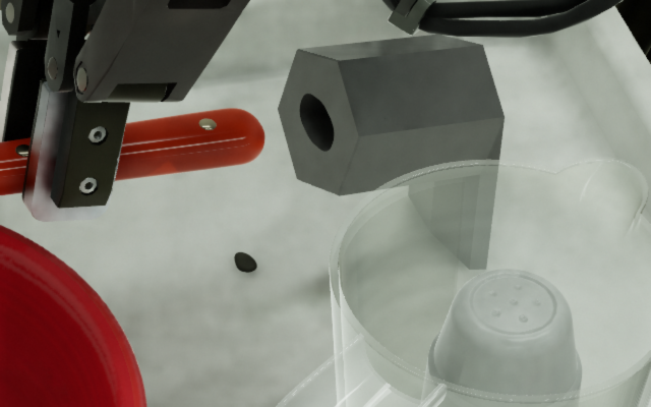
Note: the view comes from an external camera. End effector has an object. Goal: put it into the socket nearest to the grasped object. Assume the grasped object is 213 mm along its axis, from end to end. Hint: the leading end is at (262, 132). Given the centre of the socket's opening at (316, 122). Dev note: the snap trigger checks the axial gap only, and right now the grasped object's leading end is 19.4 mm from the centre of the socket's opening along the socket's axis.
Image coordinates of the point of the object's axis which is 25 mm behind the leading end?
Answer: (174, 145)
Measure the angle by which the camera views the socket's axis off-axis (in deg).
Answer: 59
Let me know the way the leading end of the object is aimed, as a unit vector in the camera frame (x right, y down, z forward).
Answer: [0.90, -0.15, 0.40]
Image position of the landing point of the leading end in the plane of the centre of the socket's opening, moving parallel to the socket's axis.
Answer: (323, 124)
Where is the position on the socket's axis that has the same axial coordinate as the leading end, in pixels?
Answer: (255, 130)
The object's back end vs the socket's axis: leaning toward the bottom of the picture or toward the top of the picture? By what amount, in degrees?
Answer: 1° down
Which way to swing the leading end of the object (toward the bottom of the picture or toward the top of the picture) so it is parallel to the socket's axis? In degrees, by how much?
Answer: 1° down
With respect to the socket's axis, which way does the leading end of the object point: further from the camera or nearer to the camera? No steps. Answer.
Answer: nearer
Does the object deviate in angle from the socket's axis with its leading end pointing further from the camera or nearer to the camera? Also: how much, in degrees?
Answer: 7° nearer
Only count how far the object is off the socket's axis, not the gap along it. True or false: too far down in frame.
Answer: True
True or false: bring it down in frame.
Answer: False
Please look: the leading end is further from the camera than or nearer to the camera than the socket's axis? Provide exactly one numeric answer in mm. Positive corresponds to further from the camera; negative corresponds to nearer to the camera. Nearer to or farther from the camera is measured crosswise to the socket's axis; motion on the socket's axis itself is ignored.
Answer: -3.6
